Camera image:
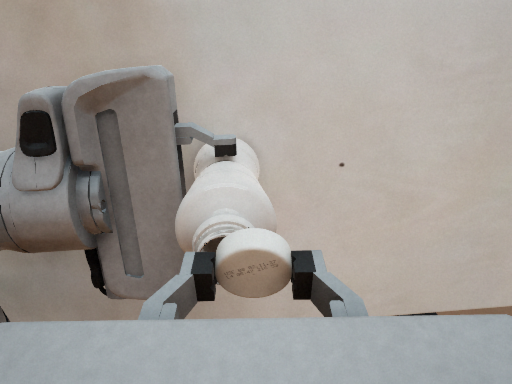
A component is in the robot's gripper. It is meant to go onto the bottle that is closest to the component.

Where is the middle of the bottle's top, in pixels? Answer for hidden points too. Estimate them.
[226, 261]

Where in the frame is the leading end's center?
[253, 255]

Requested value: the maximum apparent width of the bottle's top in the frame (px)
61 px

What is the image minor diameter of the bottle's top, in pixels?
52 px

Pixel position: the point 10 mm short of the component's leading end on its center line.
[253, 270]

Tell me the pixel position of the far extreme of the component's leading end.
[255, 280]

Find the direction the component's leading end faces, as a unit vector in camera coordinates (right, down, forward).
[-0.01, -0.59, 0.81]

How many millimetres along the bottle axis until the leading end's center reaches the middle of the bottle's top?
9.9 mm

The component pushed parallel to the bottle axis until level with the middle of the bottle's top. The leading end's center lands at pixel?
[252, 245]

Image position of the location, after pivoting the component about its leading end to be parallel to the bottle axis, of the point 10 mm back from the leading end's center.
[255, 266]

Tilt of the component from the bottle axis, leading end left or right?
Right

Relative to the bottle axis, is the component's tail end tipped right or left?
Left

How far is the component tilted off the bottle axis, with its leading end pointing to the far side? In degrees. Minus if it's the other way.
-15

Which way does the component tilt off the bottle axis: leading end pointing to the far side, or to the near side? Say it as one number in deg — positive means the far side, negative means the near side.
-15

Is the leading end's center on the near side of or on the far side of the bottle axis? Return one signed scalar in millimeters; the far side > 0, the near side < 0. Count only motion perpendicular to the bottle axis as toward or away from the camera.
-8.4
